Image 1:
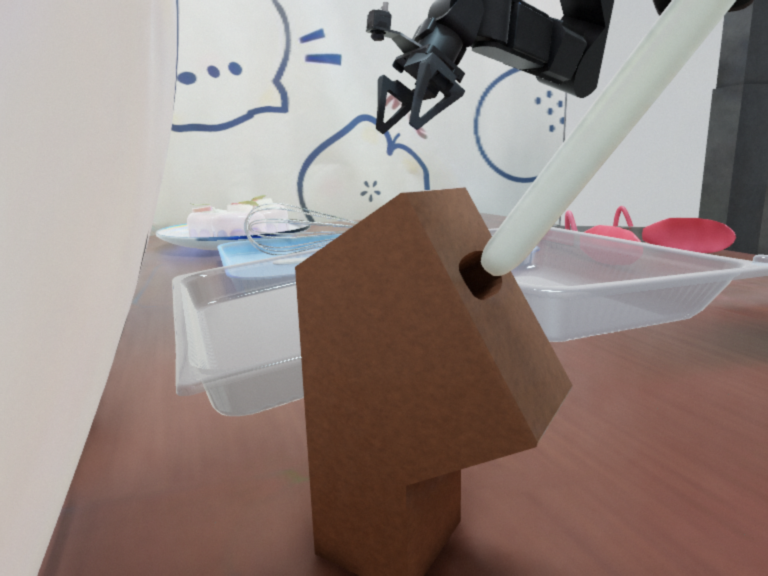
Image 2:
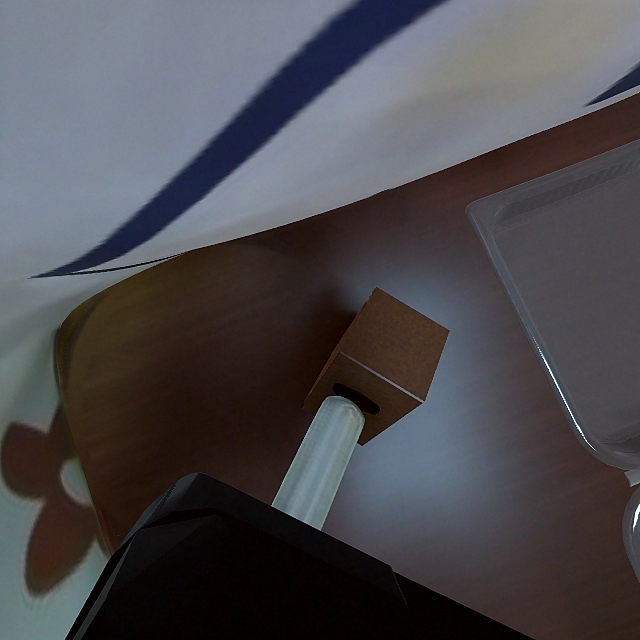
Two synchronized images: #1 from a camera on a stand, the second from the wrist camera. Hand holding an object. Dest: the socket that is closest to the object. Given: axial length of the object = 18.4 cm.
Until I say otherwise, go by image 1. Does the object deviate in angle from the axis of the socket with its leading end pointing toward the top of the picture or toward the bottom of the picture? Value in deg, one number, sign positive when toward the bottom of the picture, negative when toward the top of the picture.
23

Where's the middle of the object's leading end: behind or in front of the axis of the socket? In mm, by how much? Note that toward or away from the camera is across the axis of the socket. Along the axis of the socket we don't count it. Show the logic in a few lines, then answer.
Image 1: leading end at [491, 270], socket at [482, 274]
Image 2: leading end at [348, 403], socket at [355, 399]
Let g be the gap along the axis, d the offset away from image 1's camera, and s the offset downward in image 1
s ≈ 0.2 mm
In image 1 it looks 2.2 mm out along the axis: 0.92 g + 0.39 d = 2.2
In image 2 it looks -1.9 mm across the axis (right is positive): 0.99 d - 0.14 s = -1.9
Solving: g = 3.2 mm, d = -1.9 mm
Final answer: in front, 1.9 mm

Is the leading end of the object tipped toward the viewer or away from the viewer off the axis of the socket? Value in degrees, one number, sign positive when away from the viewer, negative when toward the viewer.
2
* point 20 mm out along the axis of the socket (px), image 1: [560, 232]
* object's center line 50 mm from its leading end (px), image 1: [653, 61]
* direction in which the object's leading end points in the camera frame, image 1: [-0.47, 0.72, 0.51]
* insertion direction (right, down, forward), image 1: [-0.73, 0.42, 0.54]
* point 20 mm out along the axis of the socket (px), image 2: [334, 443]
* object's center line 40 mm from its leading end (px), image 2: [311, 481]
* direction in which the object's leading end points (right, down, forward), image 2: [0.34, -0.41, 0.85]
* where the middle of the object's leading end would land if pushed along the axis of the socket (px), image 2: [351, 396]
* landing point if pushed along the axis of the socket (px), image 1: [479, 276]
